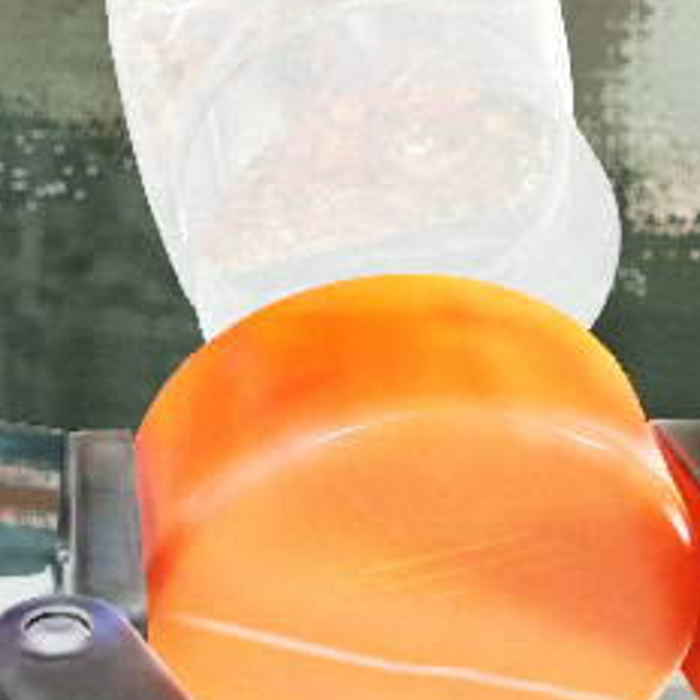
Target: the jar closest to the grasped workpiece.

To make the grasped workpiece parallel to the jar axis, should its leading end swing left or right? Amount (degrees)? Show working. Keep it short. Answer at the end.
Leading end at (381, 482)
20 mm back along its center line: (417, 624)
If it were straight, that would be at (422, 626)
The difference has a component of 4.1 px left
At about 10.39 px/mm, that's 4.1 / 10.39 = 0.4 mm
Its rear end leans asin(0.4 / 20) = 1° that way, so its leading end points right
Answer: left, 1°
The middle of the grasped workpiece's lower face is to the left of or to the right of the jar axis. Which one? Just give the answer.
left
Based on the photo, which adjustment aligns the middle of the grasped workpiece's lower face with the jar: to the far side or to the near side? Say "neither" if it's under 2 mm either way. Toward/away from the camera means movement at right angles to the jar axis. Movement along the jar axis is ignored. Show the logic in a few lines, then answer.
Leading end at (381, 482), jar at (407, 274)
Gap along the axis ≈ 23.8 mm
Pushed straight on, it lands at (343, 346)
Its miss has a component of 49.9 px to the far side
Scale that way ≈ 6.62 px/mm
Offset = 49.9 / 6.62 = 7.5 mm
Answer: near side
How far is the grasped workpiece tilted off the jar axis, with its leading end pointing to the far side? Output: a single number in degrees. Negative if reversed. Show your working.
If it were straight, the grasped workpiece would be seen about 45° from end-on
It's seen about 43° from end-on
Its rear end leans 45 - 43 = 2° to the near side, so its leading end points to the far side
Answer: +2
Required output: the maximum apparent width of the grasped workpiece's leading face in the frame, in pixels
521 px
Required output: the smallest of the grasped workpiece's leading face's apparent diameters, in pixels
386 px
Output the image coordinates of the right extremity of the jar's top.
(619, 209)
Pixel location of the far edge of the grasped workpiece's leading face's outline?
(439, 652)
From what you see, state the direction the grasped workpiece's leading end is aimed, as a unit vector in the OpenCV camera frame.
[-0.04, -0.52, 0.85]
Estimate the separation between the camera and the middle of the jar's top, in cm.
18.4 cm
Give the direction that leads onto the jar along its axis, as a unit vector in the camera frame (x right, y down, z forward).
[-0.06, -0.53, 0.85]
